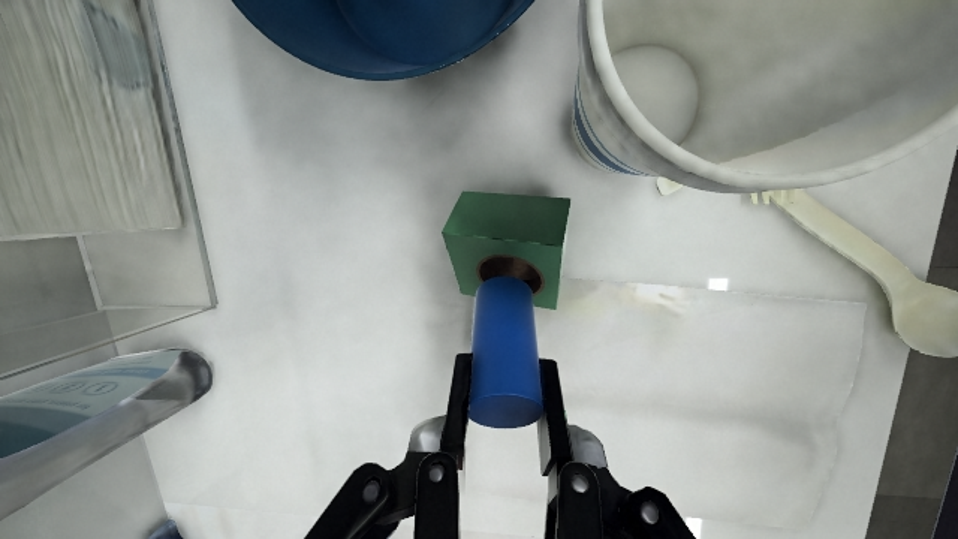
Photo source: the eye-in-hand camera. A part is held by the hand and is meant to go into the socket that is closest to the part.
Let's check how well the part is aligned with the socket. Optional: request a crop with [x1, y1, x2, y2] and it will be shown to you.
[370, 210, 620, 460]
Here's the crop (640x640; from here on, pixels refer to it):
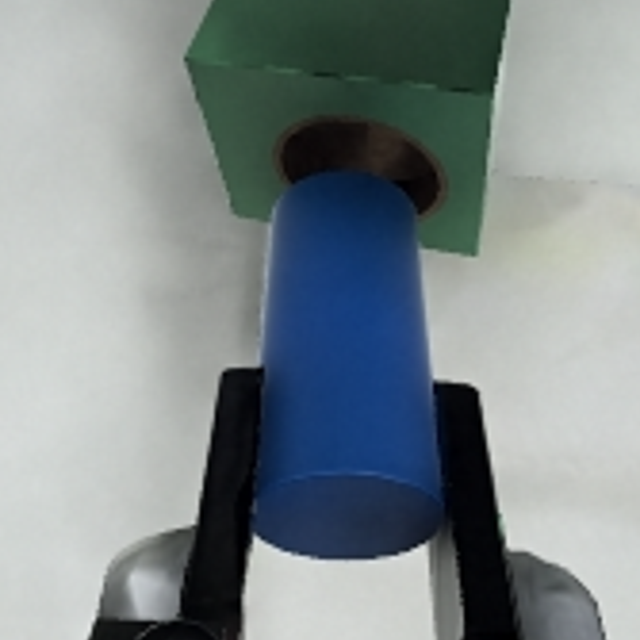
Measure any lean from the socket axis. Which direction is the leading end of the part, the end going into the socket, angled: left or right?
left
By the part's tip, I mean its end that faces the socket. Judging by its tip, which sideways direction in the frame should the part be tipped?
Right
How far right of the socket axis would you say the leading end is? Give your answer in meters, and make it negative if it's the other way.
-0.0002
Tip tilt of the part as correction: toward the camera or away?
As correction, the tip should be tilted 12° toward the camera.
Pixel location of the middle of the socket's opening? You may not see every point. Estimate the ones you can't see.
x=358, y=175
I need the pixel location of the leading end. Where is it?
x=343, y=222
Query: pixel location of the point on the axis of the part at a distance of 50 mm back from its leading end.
x=345, y=453
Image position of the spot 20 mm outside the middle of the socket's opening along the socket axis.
x=334, y=255
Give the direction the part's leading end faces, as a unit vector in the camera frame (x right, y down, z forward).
[0.05, -0.66, 0.75]
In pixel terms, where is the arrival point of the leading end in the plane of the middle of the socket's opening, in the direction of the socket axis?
x=354, y=184
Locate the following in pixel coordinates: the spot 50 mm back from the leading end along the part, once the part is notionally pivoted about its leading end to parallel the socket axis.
x=272, y=464
